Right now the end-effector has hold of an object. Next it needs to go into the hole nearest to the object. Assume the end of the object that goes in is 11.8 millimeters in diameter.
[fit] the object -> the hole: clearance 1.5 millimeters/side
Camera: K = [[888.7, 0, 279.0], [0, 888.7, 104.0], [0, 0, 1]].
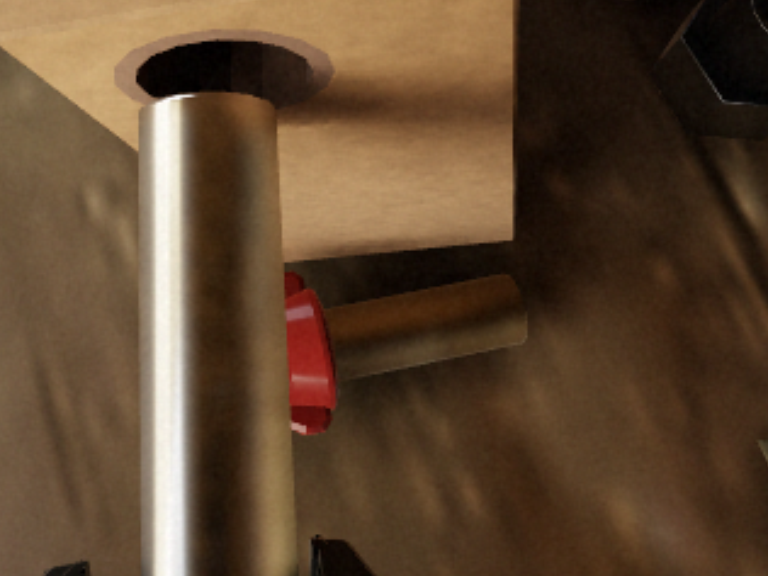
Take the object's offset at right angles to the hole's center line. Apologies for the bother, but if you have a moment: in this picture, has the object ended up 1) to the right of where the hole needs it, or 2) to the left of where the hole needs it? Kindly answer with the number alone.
2
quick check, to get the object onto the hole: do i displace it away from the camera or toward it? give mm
toward the camera, 2.6 mm
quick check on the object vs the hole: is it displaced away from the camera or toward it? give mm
away from the camera, 2.6 mm
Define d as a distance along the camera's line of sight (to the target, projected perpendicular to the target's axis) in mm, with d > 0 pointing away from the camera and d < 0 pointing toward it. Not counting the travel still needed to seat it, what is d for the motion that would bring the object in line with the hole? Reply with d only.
-2.6
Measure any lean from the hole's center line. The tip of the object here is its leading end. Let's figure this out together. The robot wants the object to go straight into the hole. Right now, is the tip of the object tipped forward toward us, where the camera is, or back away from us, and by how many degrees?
Forward toward us, 6.4 degrees.
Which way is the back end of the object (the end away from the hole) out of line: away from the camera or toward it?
Away from the camera
